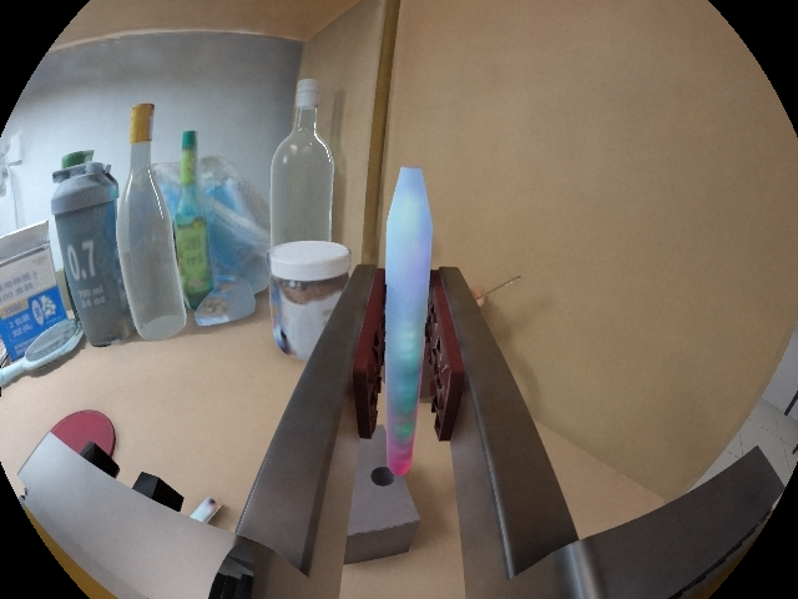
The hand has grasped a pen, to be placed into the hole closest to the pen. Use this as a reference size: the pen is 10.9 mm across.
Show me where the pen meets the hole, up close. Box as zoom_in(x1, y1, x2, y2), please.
zoom_in(340, 380, 470, 510)
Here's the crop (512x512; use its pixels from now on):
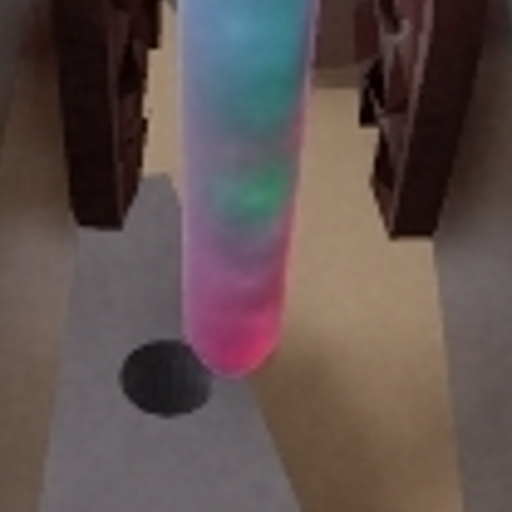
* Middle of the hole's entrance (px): (167,377)
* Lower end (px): (231,347)
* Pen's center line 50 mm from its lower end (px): (243,104)
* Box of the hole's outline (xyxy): [120, 340, 215, 416]
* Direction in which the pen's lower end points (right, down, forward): [-0.02, 0.85, 0.53]
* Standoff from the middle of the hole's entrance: 8 mm
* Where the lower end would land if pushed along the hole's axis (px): (225,382)
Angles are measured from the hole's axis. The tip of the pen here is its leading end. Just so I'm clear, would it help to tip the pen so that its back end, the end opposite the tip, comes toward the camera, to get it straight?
No
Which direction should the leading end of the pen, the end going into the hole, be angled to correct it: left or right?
left
